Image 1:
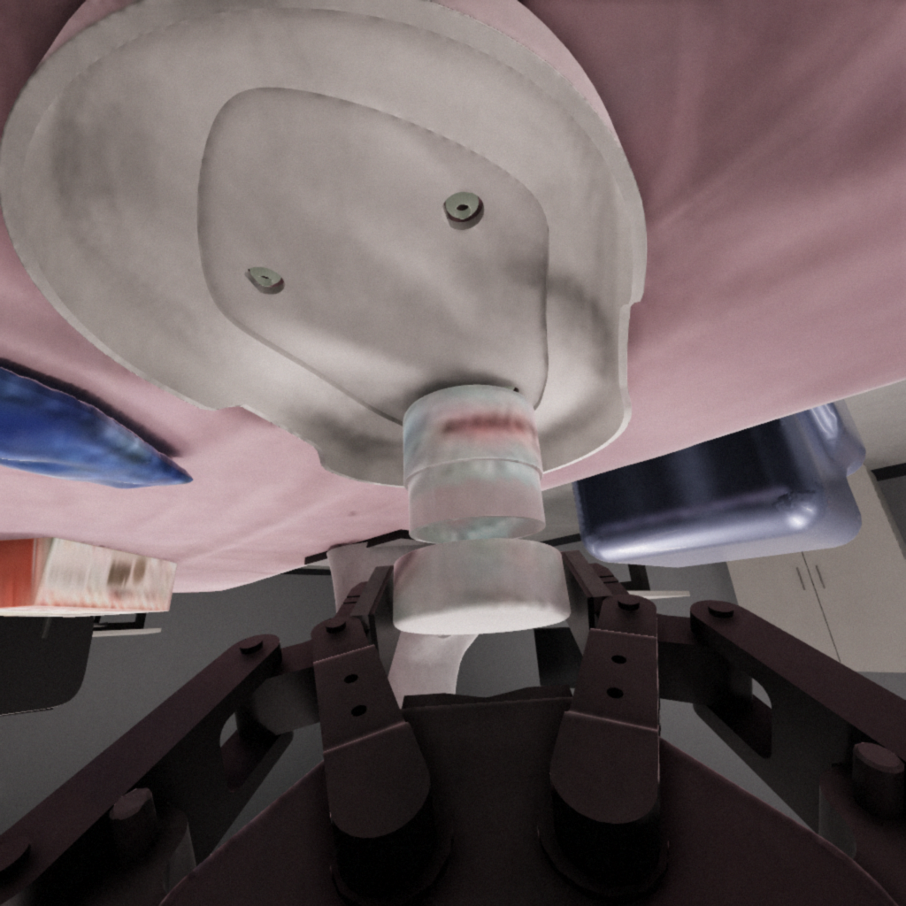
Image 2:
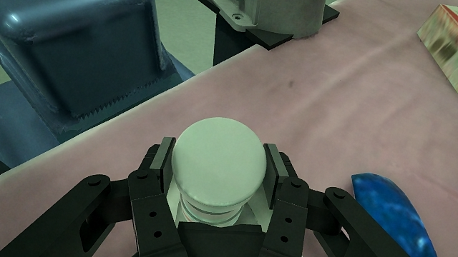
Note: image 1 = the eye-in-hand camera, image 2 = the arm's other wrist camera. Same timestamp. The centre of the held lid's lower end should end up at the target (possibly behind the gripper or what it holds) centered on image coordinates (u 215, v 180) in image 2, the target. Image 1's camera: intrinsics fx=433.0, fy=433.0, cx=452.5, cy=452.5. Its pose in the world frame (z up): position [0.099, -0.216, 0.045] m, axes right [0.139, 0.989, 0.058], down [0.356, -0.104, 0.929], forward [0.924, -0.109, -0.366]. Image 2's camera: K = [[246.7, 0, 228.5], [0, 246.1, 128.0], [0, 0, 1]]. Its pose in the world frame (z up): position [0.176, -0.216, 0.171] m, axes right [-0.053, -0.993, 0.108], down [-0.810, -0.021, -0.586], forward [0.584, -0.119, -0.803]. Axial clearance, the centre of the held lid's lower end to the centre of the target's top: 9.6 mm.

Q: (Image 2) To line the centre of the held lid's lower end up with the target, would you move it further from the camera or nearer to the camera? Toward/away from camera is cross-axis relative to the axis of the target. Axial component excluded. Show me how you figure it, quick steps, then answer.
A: Image 2: leading end at (217, 168), target at (215, 180)
Image 1: leading end at (477, 563), target at (477, 532)
Let g be the gap along the axis, d the offset away from image 2's camera, and s the offset to the right in image 2
s ≈ 0.4 mm
In image 2 it looks 7.9 mm out along the axis: 0.41 g + 0.91 d = 7.9
In image 1 it looks 10.2 mm out along the axis: 0.98 g + 0.19 d - 0.02 s = 10.2
Solving: g = 9.6 mm, d = 4.4 mm
Final answer: nearer

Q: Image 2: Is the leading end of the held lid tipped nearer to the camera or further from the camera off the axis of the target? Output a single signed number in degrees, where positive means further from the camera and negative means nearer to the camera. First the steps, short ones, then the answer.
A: Leading end at (217, 168)
10 mm back along its center line: (219, 162)
If it were straight, that would be at (219, 160)
The difference has a component of 1.8 px nearer to the camera
At about 1.45 px/mm, that's 1.8 / 1.45 = 1.2 mm
Its tail end leans asin(1.2 / 10) = 7° that way, so its leading end points further from the camera
Final answer: +7
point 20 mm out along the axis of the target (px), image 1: (482, 595)
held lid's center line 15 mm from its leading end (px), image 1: (480, 610)
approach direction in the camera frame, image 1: [-0.06, -0.93, 0.37]
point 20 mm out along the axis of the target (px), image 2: (217, 166)
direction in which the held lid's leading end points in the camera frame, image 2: [-0.10, 0.48, 0.87]
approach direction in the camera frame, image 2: [-0.11, 0.59, 0.80]
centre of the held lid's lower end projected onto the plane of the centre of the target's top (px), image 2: (216, 174)
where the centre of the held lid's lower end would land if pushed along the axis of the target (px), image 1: (475, 535)
